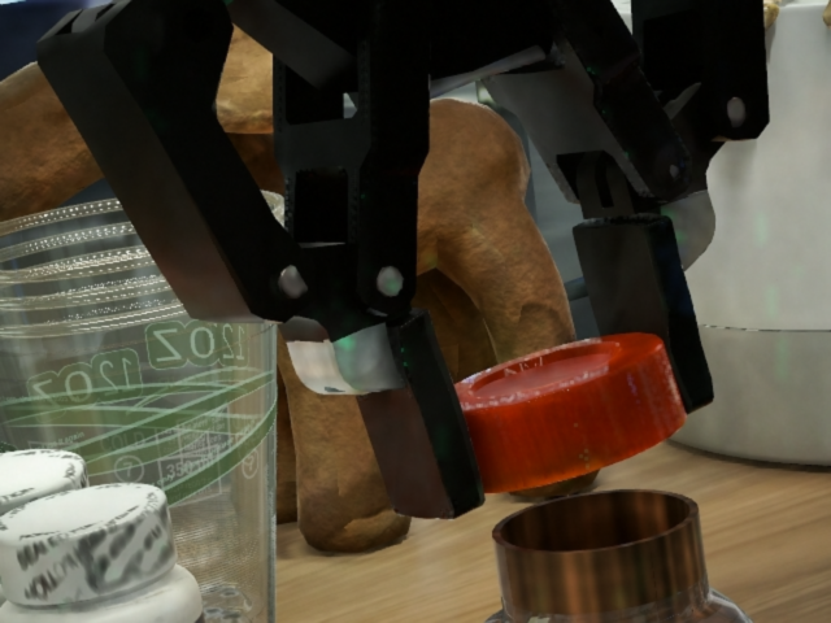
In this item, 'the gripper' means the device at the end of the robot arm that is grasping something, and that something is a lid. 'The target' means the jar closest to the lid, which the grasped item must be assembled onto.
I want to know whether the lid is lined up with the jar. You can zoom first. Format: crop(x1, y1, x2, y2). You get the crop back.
crop(350, 183, 790, 623)
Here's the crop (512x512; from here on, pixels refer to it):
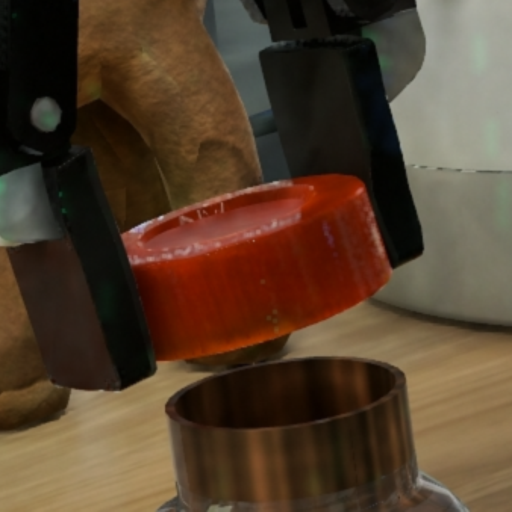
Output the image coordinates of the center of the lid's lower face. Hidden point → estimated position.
[253, 312]
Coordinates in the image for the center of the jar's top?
[285, 392]
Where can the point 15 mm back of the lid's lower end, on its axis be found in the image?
[225, 219]
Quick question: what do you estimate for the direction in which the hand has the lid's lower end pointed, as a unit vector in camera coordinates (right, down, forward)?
[0.29, 0.94, 0.15]
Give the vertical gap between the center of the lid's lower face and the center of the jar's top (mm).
12.1 mm
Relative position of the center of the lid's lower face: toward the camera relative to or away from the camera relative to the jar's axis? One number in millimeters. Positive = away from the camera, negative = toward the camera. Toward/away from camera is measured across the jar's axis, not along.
4.3
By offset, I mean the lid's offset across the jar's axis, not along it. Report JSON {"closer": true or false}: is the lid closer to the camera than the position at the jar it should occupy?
{"closer": false}
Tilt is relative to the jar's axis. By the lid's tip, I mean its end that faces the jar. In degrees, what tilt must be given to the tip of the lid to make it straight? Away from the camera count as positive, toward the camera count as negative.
+3°
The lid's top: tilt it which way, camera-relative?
Toward the camera.
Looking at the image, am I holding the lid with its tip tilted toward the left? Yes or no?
No
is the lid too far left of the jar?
yes
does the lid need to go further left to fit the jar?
no
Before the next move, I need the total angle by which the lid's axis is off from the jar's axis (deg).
9 degrees
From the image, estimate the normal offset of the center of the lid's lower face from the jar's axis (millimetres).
5.3 mm
